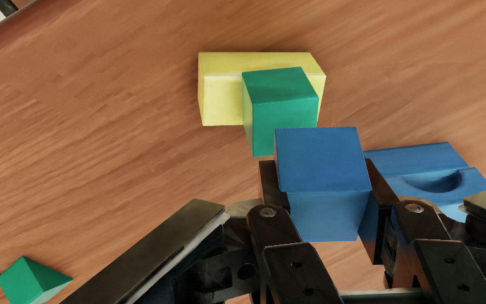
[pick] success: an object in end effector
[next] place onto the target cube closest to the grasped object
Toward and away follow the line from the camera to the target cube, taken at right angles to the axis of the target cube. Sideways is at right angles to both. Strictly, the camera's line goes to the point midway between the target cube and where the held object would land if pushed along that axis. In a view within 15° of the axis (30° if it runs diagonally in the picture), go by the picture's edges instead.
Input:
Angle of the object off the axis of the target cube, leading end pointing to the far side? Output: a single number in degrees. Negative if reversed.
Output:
-7
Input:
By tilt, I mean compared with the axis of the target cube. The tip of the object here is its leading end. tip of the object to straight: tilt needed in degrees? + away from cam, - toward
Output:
+7°
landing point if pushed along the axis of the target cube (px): [291, 111]
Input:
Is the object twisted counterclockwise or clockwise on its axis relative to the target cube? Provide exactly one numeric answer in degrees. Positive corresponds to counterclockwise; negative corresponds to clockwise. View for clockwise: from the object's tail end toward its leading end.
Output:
1
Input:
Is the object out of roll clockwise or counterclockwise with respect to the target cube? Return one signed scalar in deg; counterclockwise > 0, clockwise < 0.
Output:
1
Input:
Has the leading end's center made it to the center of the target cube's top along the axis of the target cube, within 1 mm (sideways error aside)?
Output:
no
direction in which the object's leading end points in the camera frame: [-0.02, -0.74, 0.67]
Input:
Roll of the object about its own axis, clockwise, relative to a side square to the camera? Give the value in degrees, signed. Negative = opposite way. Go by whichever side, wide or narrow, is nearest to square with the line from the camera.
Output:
11
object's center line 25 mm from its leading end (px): [320, 209]
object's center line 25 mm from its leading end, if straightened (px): [332, 199]
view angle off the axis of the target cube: 37°
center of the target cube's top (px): [285, 128]
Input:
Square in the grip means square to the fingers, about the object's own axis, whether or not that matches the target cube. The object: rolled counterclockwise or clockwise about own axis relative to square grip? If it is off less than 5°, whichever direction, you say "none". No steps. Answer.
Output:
none
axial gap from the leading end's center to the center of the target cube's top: 31.4 mm
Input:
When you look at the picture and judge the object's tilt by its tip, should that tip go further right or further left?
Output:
The tip should go further left.
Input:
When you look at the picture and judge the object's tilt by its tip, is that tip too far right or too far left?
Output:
The tip is too far right.
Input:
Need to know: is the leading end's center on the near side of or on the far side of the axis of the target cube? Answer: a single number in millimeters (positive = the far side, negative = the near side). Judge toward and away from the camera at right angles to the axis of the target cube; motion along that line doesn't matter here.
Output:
-7.4
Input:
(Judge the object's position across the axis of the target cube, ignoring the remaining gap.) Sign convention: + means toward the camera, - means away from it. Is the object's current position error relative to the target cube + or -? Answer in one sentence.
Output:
The error is +.
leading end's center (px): [311, 154]
